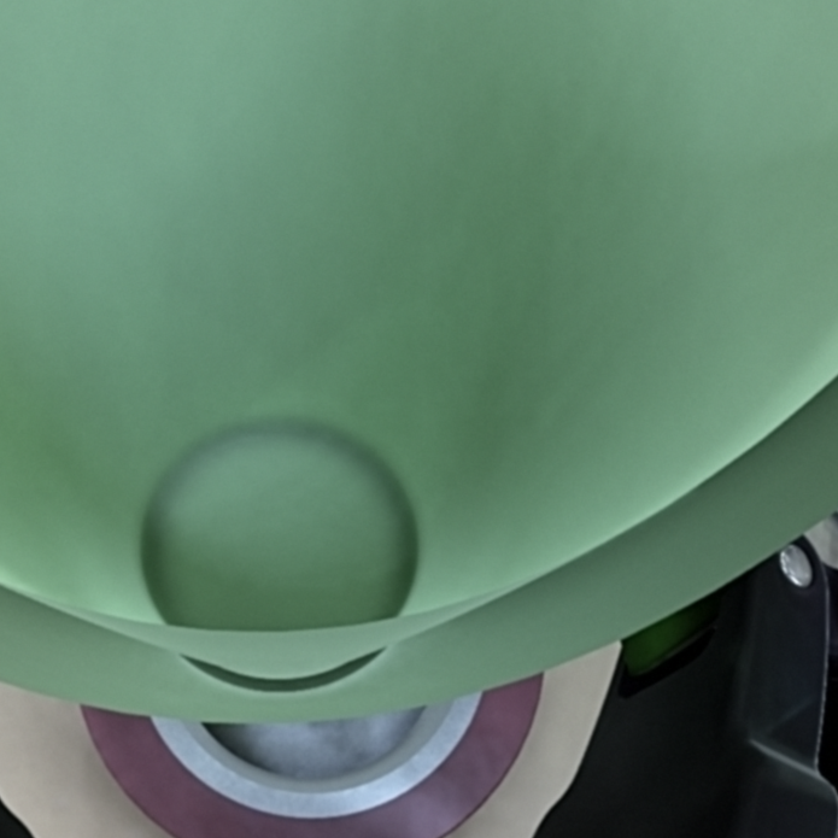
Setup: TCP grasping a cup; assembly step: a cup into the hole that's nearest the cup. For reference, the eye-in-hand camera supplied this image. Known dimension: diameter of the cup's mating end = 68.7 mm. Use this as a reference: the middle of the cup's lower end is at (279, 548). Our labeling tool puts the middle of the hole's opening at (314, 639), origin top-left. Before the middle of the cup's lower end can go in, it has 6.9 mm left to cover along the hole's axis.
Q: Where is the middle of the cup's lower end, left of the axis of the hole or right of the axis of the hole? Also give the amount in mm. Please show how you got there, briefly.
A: Bottom at (279, 548), hole at (314, 639)
Gap along the axis ≈ 6.9 mm
Pushed straight in, it lands at (279, 555)
Its miss has a component of 35.5 px left
Scale that way ≈ 4.24 px/mm
Offset = 35.5 / 4.24 = 8.4 mm
Final answer: Left, 8.4 mm
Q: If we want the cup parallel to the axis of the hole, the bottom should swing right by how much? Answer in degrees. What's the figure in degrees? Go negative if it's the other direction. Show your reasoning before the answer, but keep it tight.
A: Bottom at (279, 548)
50 mm back along its center line: (275, 435)
If it were straight, that would be at (278, 457)
The difference has a component of 3.1 px left
At about 7.0 px/mm, that's 3.1 / 7.0 = 0.4 mm
Its back end leans asin(0.4 / 50) = 0° that way
Final answer: 0
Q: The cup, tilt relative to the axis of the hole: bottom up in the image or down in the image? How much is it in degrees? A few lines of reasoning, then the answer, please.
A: Bottom at (279, 548)
50 mm back along its center line: (275, 435)
If it were straight, that would be at (278, 457)
The difference has a component of 22.4 px up in the image
At about 6.31 px/mm, that's 22.4 / 6.31 = 3.5 mm
Its back end leans asin(3.5 / 50) = 4° that way, so its bottom points down in the image
Final answer: Down, 4°
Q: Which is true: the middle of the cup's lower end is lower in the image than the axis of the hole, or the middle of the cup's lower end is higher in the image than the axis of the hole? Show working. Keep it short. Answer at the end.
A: Bottom at (279, 548), hole at (314, 639)
Gap along the axis ≈ 6.9 mm
Pushed straight in, it lands at (279, 555)
Its miss has a component of 84.3 px up in the image
Scale that way ≈ 4.13 px/mm
Offset = 84.3 / 4.13 = 20.4 mm
Final answer: Higher
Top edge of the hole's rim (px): (313, 493)
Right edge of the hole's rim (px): (465, 634)
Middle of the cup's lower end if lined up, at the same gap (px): (316, 637)
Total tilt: 4°
